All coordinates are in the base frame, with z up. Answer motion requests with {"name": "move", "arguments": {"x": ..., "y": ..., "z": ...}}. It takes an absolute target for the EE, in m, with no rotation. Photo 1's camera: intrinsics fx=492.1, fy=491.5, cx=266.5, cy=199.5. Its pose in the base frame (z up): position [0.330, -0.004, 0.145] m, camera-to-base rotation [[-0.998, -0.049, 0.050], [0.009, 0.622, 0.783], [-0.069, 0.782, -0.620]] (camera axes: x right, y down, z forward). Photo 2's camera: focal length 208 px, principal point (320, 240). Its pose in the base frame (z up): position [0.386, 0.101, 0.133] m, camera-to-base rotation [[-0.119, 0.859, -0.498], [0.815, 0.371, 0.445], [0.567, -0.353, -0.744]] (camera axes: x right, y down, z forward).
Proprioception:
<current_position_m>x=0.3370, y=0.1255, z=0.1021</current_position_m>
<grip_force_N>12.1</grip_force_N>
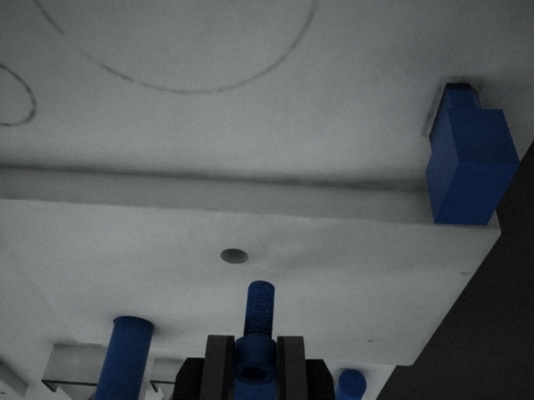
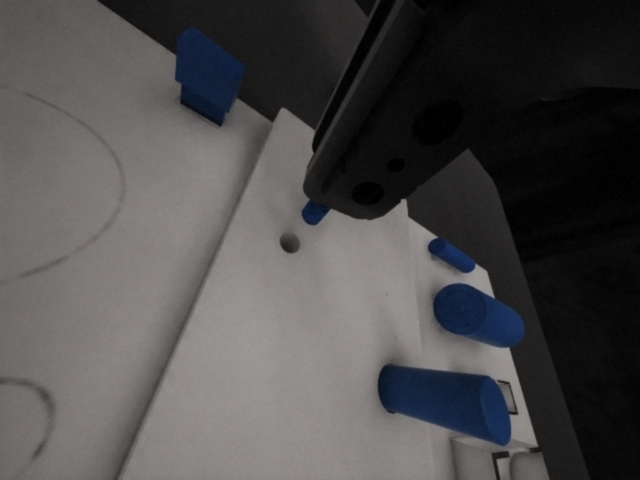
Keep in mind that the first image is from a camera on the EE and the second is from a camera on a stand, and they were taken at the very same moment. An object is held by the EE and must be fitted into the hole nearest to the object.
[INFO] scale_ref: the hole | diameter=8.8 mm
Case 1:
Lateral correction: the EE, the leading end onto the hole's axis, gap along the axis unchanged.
{"name": "move", "arguments": {"x": 0.3462, "y": 0.1231, "z": 0.1021}}
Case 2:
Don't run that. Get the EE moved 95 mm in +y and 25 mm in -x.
{"name": "move", "arguments": {"x": 0.3120, "y": 0.2205, "z": 0.1021}}
